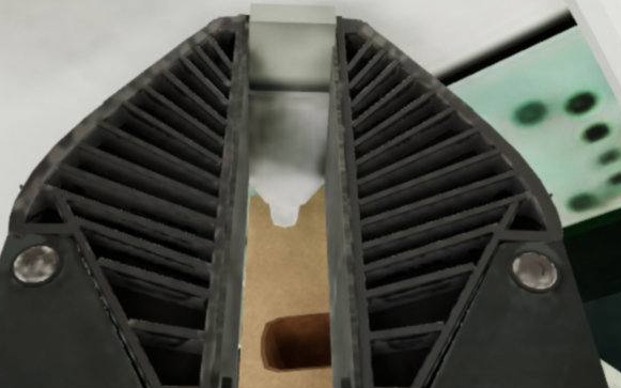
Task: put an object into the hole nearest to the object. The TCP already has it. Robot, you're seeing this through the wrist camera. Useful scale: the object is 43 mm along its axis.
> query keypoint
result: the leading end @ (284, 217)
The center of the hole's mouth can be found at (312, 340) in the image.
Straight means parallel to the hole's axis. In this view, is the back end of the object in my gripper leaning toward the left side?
No
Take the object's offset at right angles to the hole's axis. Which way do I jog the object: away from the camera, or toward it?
toward
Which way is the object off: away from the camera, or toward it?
away
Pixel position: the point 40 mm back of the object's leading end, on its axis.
(292, 31)
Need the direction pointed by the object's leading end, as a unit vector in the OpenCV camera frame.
[-0.04, 0.69, 0.72]
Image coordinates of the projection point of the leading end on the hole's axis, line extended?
(291, 267)
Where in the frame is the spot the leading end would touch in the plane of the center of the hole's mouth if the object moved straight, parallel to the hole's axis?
(305, 292)
